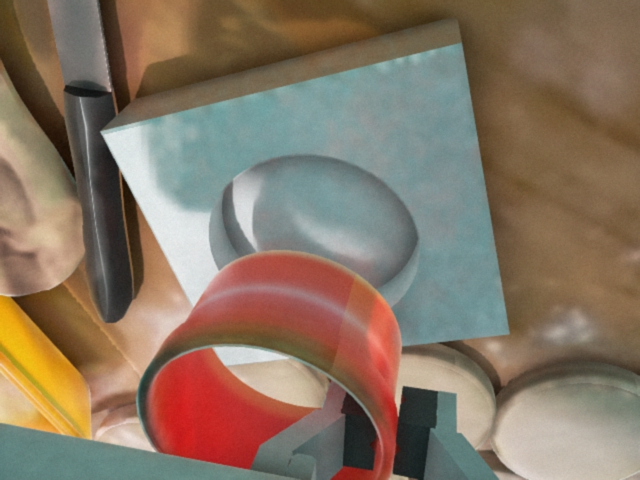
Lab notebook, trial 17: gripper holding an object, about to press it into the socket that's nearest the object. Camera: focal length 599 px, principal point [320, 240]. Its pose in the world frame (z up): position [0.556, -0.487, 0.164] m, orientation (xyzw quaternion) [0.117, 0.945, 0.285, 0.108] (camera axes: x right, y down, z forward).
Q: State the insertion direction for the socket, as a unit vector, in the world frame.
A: [0.00, 0.00, -1.00]
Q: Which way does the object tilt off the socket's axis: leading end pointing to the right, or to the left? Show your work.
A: Leading end at [298, 336]
30 mm back along its center line: [271, 408]
If it were straight, that would be at [279, 412]
The difference has a component of 8.8 px to the left
At about 3.63 px/mm, that's 8.8 / 3.63 = 2.4 mm
Its back end leans asin(2.4 / 30) = 5° that way, so its leading end points to the right
So: right
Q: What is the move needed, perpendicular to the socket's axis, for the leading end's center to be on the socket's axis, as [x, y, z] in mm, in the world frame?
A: [-6.8, -17.6, 0.0]
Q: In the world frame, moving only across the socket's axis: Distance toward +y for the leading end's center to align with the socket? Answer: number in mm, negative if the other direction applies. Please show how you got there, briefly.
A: Move to the right ≈ -2.3 mm, along [-0.88, 0.47, 0.00]
Move away from the viewer ≈ -18.7 mm, along [0.47, 0.88, 0.00]
y: -2.3 × 0.47 + -18.7 × 0.88 = -17.5 mm
So: -17.5
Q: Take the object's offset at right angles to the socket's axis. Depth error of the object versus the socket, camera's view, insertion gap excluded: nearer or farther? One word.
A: farther
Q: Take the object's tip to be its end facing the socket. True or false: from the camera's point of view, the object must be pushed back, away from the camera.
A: False
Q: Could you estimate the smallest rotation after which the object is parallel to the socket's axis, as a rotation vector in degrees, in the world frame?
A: [-3, -4, 0]
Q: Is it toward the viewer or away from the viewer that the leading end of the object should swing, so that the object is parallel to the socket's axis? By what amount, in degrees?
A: 1 degree toward
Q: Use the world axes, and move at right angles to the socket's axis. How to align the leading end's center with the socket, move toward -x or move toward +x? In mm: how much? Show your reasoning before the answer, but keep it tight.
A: Move to the right ≈ -2.3 mm, along [-0.88, 0.47, 0.00]
Move away from the viewer ≈ -18.7 mm, along [0.47, 0.88, 0.00]
x: -2.3 × -0.88 + -18.7 × 0.47 = -6.8 mm
So: 6.8 mm -x
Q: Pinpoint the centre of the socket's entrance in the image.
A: [312, 250]
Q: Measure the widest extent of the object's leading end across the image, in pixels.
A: 207
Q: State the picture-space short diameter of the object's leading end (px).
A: 152
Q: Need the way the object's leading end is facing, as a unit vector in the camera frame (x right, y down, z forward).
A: [0.21, -0.53, 0.82]
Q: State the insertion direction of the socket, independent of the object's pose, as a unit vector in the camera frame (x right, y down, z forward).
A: [0.14, -0.56, 0.81]
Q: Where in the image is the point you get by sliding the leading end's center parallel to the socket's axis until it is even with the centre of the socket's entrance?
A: [308, 294]
